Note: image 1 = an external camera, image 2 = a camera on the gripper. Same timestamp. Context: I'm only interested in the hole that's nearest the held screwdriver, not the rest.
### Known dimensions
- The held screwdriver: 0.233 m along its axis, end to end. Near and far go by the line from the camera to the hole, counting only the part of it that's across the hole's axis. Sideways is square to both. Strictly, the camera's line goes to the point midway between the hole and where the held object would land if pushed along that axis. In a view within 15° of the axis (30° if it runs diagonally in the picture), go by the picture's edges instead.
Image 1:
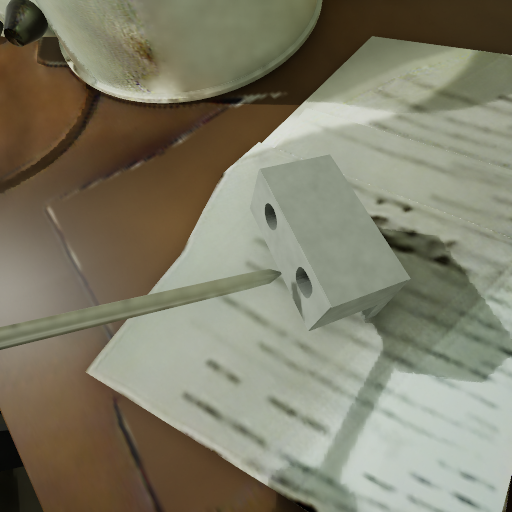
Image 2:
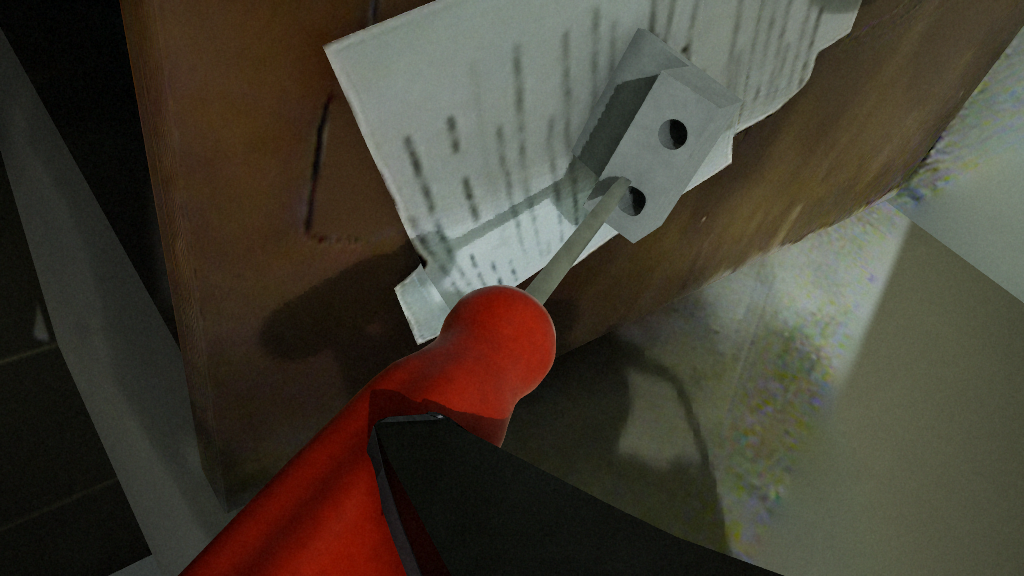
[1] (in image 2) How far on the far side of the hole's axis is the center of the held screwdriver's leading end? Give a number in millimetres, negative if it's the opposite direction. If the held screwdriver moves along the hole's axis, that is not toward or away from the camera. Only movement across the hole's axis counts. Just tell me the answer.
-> -4
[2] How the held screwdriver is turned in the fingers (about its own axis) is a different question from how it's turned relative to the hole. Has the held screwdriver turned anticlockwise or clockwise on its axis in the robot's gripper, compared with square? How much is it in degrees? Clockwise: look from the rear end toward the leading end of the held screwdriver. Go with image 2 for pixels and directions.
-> anticlockwise, 3°
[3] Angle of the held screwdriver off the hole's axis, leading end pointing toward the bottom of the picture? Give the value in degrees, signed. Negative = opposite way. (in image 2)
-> -10
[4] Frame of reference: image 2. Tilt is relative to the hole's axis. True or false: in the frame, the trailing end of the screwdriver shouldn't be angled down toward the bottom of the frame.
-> True
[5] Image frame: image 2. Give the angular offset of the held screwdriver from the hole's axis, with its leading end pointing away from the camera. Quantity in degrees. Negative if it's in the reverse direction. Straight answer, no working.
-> 6
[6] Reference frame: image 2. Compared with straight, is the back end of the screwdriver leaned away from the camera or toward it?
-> Toward the camera
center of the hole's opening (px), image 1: (303, 282)
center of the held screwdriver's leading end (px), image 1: (280, 273)
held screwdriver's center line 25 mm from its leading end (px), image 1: (218, 287)
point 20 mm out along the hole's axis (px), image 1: (251, 300)
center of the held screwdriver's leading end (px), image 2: (627, 179)
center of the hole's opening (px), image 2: (631, 201)
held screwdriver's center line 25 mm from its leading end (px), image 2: (611, 199)
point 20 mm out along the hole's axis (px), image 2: (610, 212)
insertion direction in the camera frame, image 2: [0.50, -0.29, 0.82]
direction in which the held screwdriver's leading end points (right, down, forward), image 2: [0.35, -0.40, 0.85]
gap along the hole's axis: 4 mm
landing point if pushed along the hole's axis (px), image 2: (631, 177)
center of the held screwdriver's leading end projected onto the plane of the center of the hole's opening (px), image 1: (291, 270)
